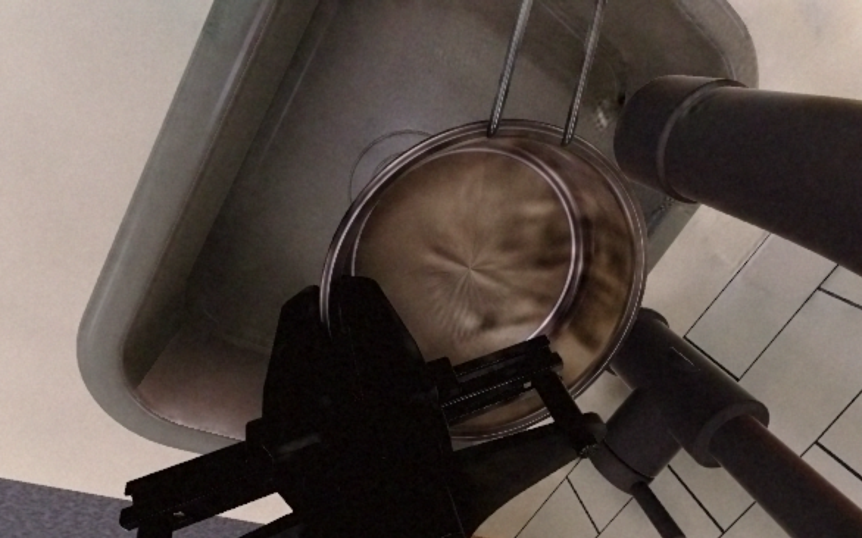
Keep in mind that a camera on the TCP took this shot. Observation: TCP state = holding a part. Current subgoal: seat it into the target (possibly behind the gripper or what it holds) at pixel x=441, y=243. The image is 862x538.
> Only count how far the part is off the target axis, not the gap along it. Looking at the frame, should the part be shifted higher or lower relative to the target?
Higher

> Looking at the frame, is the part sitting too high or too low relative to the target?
Too low

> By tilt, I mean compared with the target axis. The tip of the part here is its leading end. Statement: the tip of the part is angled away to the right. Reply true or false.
false

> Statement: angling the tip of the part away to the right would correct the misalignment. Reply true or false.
true

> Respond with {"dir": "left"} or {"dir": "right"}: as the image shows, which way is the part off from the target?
{"dir": "right"}

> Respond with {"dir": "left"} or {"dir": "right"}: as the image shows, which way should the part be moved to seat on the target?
{"dir": "left"}

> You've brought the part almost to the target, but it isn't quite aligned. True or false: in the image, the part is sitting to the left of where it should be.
False

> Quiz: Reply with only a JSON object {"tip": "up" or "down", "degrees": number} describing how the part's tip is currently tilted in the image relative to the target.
{"tip": "down", "degrees": 3}

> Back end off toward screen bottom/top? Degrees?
Toward screen top, 3°

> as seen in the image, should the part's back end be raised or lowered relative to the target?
it should be lowered.
